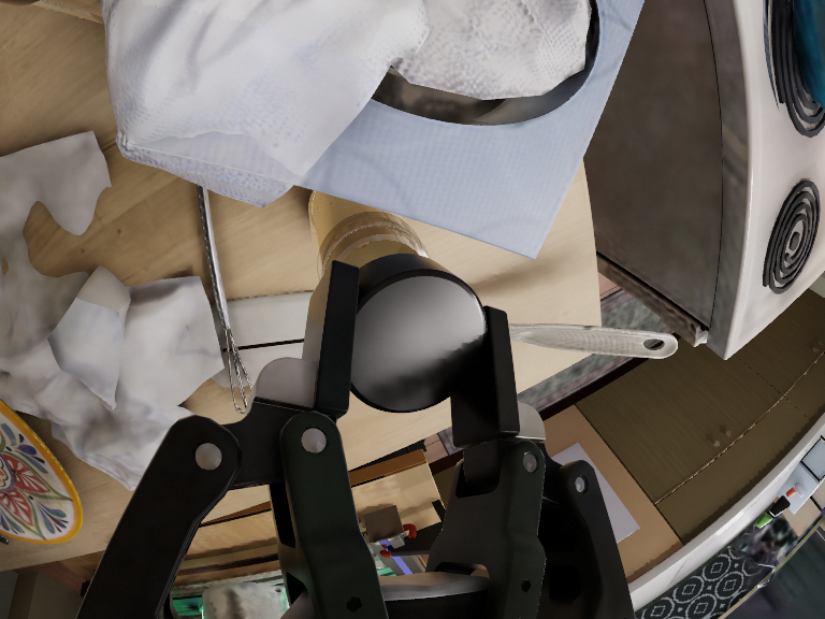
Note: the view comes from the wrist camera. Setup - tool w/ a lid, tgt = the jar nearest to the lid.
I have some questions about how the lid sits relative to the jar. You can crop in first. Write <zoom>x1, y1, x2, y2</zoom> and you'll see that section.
<zoom>250, 180, 520, 450</zoom>
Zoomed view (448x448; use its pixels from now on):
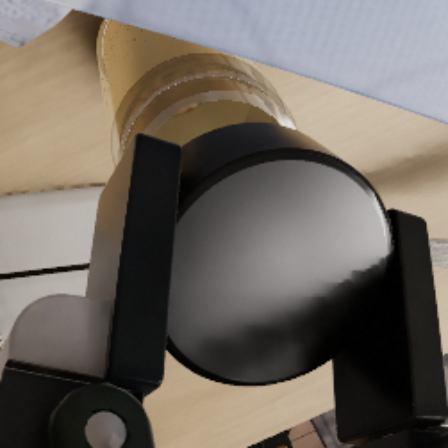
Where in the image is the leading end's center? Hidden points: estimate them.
(245, 238)
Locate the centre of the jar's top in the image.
(218, 176)
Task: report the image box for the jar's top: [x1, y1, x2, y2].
[126, 90, 305, 254]
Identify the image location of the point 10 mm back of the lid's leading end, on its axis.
(264, 262)
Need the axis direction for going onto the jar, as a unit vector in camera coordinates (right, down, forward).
[-0.26, -0.48, 0.84]
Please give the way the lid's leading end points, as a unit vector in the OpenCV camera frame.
[-0.34, -0.35, 0.87]
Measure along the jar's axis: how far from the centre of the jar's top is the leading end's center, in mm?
21.4 mm
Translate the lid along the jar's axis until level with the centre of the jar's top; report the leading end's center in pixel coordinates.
(220, 184)
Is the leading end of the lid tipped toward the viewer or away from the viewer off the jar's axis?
Away
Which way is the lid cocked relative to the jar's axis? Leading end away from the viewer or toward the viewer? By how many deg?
6° away
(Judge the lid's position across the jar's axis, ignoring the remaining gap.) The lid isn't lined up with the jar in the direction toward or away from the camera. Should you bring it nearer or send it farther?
Nearer
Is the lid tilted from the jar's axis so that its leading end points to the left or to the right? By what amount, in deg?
7° left
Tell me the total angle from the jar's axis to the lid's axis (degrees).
9
